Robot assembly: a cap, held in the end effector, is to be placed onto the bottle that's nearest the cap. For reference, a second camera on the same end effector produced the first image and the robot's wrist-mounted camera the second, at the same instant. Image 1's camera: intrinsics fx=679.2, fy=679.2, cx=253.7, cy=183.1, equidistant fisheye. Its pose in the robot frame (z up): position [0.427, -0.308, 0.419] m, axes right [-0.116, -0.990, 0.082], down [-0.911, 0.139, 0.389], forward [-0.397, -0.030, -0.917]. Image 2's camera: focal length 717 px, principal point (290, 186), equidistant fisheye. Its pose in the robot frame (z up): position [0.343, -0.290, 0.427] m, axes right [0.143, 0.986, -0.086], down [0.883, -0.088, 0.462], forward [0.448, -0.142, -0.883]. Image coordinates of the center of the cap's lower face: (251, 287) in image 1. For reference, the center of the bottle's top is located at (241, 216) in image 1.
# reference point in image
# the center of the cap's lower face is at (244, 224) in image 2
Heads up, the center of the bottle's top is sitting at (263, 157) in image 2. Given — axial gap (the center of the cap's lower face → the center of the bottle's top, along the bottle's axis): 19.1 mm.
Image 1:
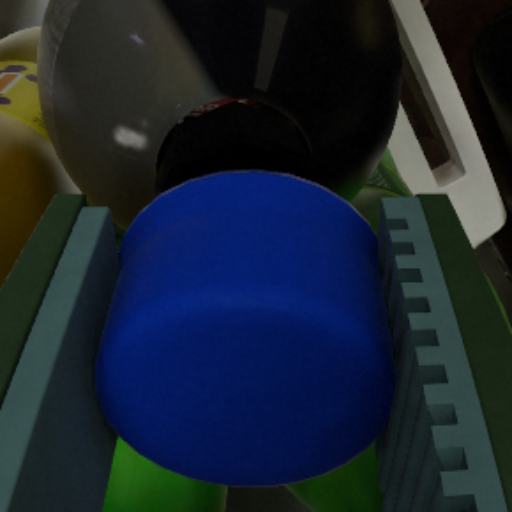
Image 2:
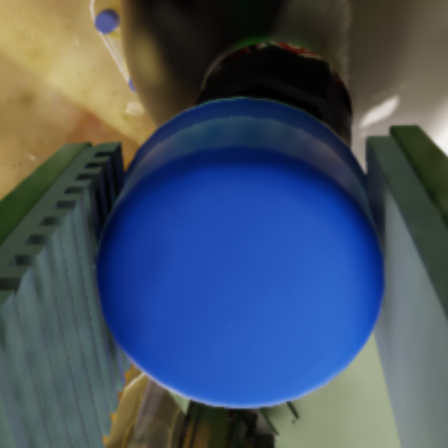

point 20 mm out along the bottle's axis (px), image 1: (252, 292)
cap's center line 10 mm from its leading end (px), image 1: (247, 349)
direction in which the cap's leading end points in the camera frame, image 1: [0.03, -0.52, 0.85]
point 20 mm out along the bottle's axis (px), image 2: (243, 228)
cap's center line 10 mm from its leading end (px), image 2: (241, 259)
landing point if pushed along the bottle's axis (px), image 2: (263, 157)
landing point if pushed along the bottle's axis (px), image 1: (240, 216)
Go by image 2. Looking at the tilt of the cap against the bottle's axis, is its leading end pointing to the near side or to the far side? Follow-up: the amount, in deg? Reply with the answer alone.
9.9° to the far side
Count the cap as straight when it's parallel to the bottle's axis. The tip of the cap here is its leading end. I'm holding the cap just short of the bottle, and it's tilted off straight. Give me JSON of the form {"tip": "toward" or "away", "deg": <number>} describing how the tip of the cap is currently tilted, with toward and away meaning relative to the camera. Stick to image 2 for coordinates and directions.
{"tip": "away", "deg": 9.9}
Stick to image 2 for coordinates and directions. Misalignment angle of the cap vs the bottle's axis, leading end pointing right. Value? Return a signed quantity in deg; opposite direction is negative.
-3.8
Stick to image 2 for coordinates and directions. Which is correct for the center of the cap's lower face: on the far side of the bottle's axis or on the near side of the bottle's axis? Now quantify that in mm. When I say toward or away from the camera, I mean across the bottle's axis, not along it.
0 mm
